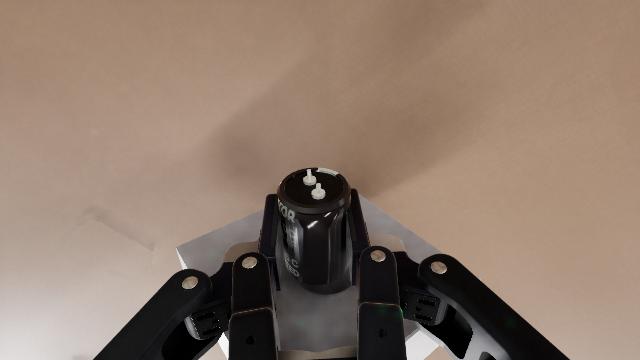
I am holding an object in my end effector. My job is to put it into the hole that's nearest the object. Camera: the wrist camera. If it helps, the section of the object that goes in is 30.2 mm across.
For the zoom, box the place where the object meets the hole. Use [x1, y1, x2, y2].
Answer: [210, 160, 390, 340]
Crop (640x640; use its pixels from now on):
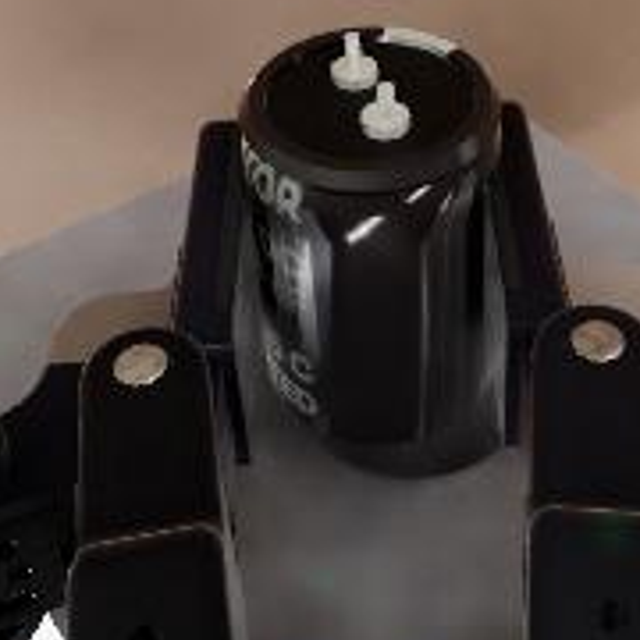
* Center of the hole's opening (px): [411, 382]
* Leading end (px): [381, 357]
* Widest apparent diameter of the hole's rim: 233 px
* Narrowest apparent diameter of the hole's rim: 178 px
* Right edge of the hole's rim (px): [528, 380]
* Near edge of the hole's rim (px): [414, 479]
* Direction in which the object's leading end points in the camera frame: [0.02, 0.82, 0.58]
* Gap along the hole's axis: 0.26 cm
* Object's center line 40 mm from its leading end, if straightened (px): [375, 116]
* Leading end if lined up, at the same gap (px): [411, 368]
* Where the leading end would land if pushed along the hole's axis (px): [382, 370]
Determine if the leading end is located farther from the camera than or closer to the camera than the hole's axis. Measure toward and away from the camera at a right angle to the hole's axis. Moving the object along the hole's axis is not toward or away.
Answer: Farther
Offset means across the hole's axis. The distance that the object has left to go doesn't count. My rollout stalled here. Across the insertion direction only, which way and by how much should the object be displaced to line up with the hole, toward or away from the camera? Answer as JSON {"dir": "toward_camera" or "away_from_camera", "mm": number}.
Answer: {"dir": "toward_camera", "mm": 2.1}
